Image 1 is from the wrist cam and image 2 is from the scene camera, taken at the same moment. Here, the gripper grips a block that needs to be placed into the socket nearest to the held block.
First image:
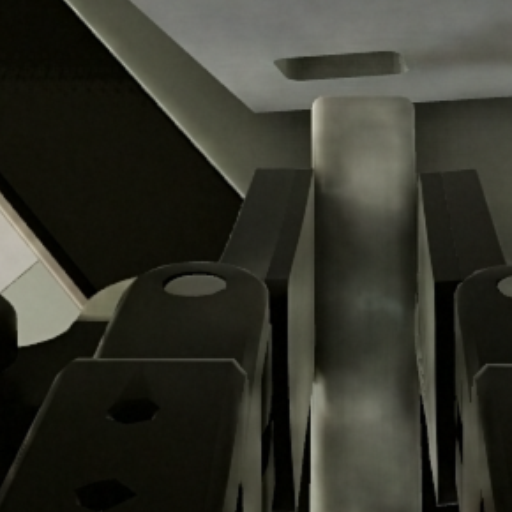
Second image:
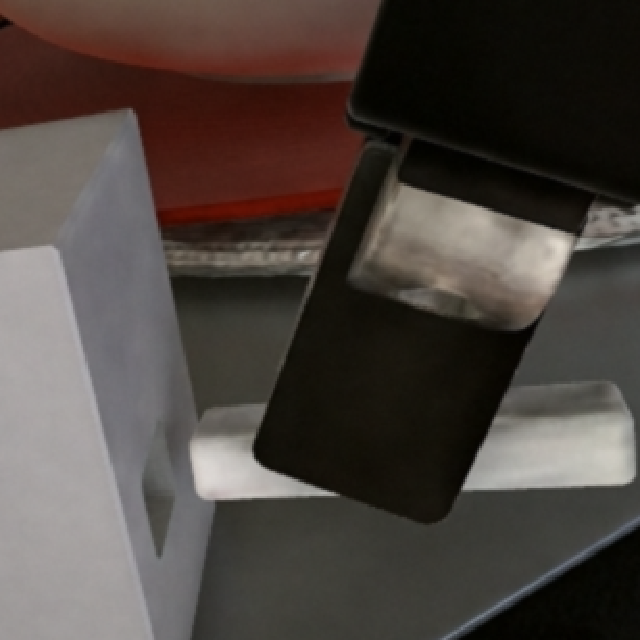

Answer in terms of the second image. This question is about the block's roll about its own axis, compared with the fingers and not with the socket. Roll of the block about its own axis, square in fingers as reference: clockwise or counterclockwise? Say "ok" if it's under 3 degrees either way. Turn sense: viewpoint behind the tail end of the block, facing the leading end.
ok
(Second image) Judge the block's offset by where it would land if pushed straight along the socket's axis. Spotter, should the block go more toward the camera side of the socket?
Yes
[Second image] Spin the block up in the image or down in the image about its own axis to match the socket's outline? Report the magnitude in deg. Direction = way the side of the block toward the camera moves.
10 degrees down
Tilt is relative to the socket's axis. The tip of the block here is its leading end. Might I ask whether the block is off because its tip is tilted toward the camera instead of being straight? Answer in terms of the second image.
No
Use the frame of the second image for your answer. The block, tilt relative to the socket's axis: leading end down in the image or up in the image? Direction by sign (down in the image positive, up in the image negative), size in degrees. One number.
-1
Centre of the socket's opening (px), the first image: (341, 66)
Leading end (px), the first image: (362, 101)
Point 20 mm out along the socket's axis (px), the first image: (347, 230)
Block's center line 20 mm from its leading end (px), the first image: (363, 271)
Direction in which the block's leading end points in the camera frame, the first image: [0.01, -0.96, 0.29]
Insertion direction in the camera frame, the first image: [-0.02, -0.96, 0.29]
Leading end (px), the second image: (199, 453)
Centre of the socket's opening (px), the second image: (159, 487)
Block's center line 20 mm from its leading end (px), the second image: (366, 444)
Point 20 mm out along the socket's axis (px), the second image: (324, 478)
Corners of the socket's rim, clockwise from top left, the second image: (159, 414), (176, 490), (159, 565), (139, 483)
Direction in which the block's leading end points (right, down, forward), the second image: [-0.93, 0.09, 0.35]
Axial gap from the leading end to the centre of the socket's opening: 5.1 mm
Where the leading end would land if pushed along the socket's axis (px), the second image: (158, 455)
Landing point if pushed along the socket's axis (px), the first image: (360, 59)
